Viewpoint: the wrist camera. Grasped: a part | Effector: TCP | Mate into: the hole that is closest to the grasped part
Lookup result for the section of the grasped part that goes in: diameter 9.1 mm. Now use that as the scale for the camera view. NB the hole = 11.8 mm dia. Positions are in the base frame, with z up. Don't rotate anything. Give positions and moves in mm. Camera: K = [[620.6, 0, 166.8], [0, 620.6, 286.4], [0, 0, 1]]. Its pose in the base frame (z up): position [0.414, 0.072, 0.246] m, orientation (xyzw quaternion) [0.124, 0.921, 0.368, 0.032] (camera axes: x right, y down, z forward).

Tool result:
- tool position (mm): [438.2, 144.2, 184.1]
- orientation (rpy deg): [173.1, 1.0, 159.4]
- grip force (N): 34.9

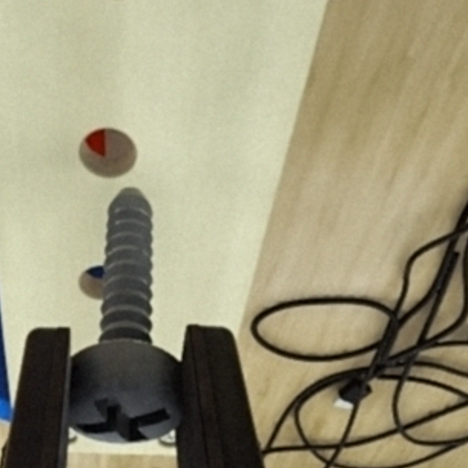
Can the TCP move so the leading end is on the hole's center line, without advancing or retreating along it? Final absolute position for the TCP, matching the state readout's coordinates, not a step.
[443.7, 144.1, 184.1]
